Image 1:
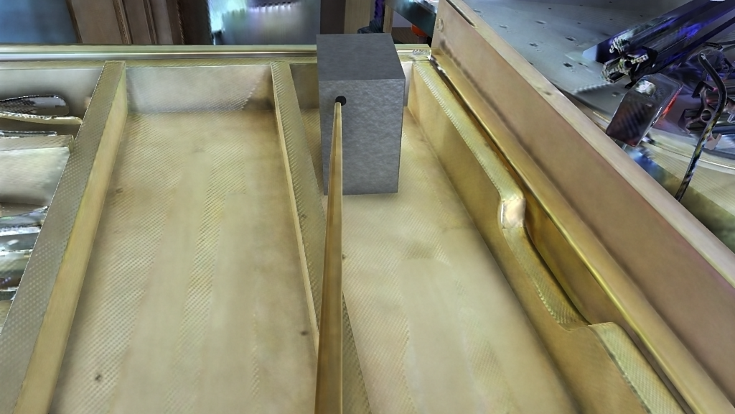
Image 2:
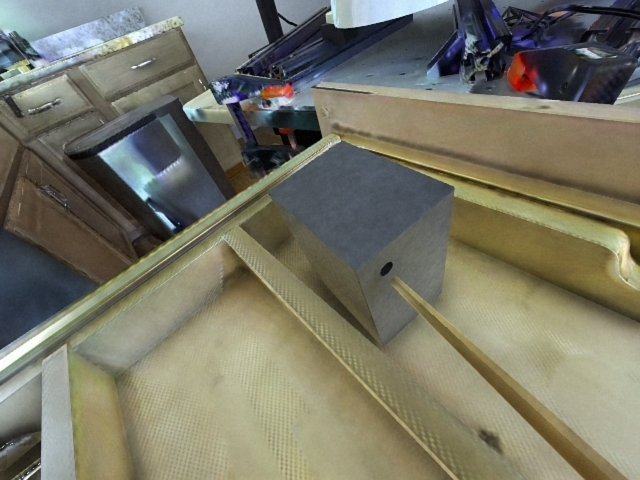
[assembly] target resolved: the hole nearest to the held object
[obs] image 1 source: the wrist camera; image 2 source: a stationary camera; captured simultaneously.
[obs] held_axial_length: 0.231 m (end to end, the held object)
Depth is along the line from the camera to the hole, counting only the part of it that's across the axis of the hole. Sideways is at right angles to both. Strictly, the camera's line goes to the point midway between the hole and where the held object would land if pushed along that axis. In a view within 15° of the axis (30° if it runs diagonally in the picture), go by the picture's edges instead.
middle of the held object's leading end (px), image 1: [338, 104]
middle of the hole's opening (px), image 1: [340, 100]
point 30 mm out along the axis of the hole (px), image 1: [344, 134]
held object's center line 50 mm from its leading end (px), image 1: [335, 168]
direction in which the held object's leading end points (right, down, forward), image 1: [-0.03, -0.65, 0.76]
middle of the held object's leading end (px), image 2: [393, 280]
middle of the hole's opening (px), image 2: [386, 268]
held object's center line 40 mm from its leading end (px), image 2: [538, 416]
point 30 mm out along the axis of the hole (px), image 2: [480, 344]
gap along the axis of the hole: 4 mm
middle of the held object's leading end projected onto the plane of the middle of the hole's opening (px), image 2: [382, 271]
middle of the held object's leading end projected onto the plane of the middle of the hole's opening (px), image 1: [337, 100]
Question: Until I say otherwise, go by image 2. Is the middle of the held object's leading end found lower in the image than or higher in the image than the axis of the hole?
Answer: lower
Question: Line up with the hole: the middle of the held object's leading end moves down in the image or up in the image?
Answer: up
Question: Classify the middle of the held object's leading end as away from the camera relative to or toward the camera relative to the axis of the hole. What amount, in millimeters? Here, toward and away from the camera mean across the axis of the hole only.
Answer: toward, 1 mm
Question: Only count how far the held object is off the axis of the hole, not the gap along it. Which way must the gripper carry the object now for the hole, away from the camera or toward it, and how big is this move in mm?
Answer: Away from the camera, 1 mm.
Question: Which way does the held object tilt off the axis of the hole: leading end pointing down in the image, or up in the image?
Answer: up
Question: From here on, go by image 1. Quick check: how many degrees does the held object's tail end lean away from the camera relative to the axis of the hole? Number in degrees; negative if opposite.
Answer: 0
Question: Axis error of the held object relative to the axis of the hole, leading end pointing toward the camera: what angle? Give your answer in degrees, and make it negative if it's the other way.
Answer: 0
